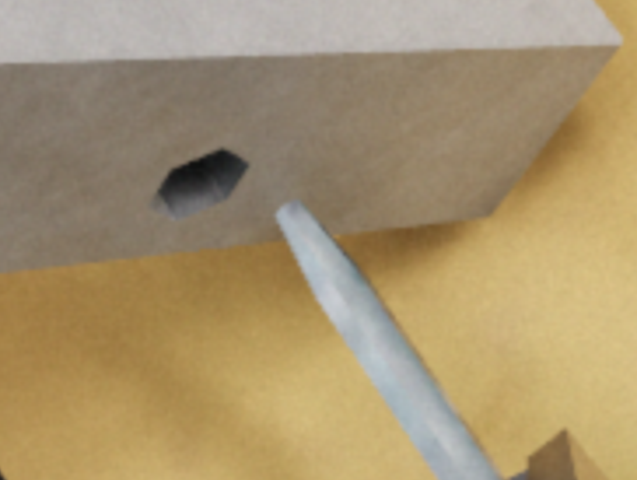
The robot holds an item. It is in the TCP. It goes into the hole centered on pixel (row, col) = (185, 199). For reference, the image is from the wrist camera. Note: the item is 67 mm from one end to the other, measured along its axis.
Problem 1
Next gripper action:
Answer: Swing the item's back end 4.5° toward the camera, pivoting on its leading end. Move the item 4.8 mm left and 8.0 mm toward the camera. Then guide it straight in.
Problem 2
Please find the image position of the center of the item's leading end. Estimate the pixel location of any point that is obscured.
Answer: [288, 208]
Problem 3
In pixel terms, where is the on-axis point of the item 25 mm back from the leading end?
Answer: [463, 465]
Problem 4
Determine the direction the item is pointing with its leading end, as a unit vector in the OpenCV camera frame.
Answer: [-0.55, -0.74, 0.39]
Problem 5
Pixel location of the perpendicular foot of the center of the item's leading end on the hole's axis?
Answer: [209, 200]
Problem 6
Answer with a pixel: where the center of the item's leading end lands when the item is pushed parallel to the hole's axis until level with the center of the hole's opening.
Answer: [279, 193]
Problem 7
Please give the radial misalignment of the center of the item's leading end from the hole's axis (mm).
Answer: 9.3 mm
